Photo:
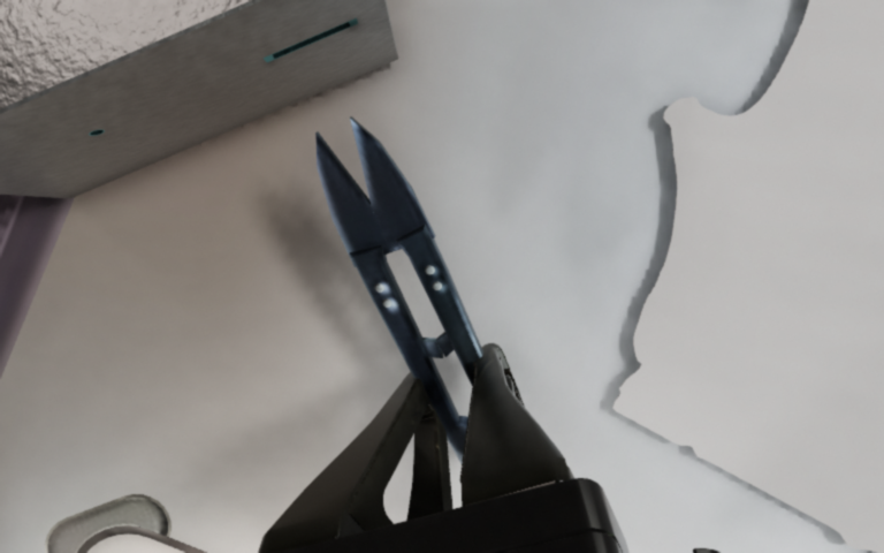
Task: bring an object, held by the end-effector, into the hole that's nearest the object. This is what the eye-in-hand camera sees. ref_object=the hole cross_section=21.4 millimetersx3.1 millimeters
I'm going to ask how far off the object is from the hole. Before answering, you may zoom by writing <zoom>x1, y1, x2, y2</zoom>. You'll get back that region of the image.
<zoom>50, 0, 580, 530</zoom>
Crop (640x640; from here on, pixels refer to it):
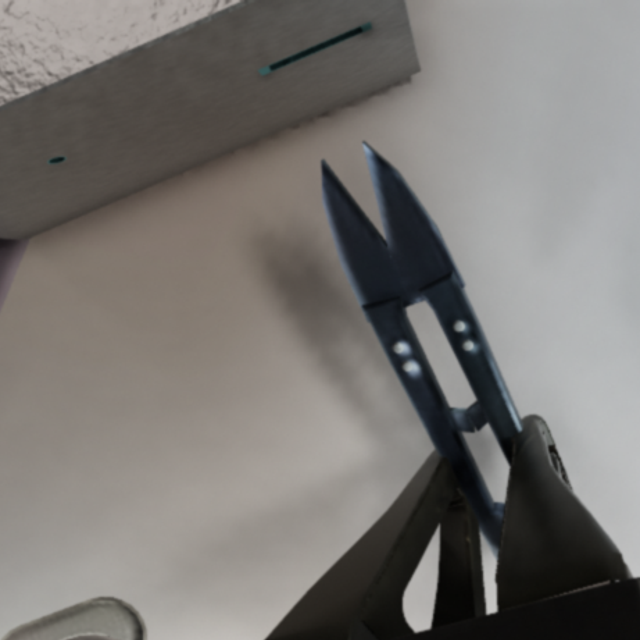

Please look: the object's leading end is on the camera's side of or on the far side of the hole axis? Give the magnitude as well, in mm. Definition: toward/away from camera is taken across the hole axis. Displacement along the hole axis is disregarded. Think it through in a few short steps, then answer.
Leading end at (342, 150), hole at (315, 49)
Gap along the axis ≈ 22.6 mm
Pushed straight in, it lands at (297, 45)
Its miss has a component of 10.0 px towards the camera
Scale that way ≈ 1.94 px/mm
Offset = 10.0 / 1.94 = 5.2 mm
So: Camera's side, 5.2 mm

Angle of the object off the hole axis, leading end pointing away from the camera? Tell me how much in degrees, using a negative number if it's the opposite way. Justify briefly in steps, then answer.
If it were straight, the object would be seen about 77° from end-on
It's seen about 91° from end-on
Its rear end leans 91 - 77 = 14° away from the camera, so its leading end points towards the camera
So: -14

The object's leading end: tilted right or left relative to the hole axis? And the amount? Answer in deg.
Left, 3°

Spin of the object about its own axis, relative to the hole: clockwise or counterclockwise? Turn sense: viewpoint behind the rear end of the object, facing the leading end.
Counterclockwise

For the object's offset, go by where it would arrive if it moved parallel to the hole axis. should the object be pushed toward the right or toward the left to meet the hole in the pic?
toward the right

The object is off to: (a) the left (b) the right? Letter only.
a

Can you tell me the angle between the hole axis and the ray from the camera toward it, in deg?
69°

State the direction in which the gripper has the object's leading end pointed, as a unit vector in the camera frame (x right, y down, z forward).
[-0.39, -0.86, -0.34]

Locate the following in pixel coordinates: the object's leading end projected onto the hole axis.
(358, 150)
